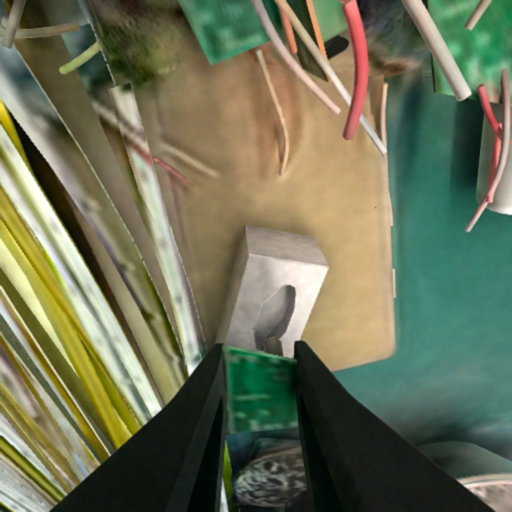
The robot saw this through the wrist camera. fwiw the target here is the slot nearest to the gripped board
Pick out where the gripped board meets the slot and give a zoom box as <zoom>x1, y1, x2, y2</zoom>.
<zoom>130, 240, 320, 430</zoom>
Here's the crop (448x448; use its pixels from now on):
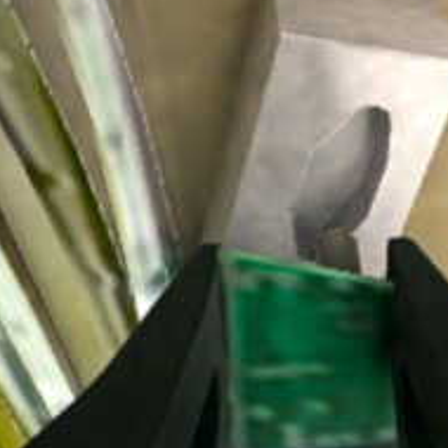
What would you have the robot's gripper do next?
Move the gripped board 7.2 mm to the right and 7.5 mm toward the viewer. Then slide it straight in.
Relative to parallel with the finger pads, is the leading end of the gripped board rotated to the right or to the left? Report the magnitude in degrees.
4° left
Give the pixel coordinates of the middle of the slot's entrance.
[338, 187]
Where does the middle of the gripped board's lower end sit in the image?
[305, 302]
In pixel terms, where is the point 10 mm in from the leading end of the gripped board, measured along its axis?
[312, 362]
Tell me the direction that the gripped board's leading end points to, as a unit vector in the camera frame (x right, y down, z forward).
[-0.08, -0.50, 0.86]
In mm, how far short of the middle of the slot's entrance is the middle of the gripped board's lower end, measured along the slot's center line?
13.8 mm
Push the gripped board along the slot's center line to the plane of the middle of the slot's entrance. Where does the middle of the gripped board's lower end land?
[297, 231]
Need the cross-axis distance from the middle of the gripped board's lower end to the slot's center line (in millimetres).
10.4
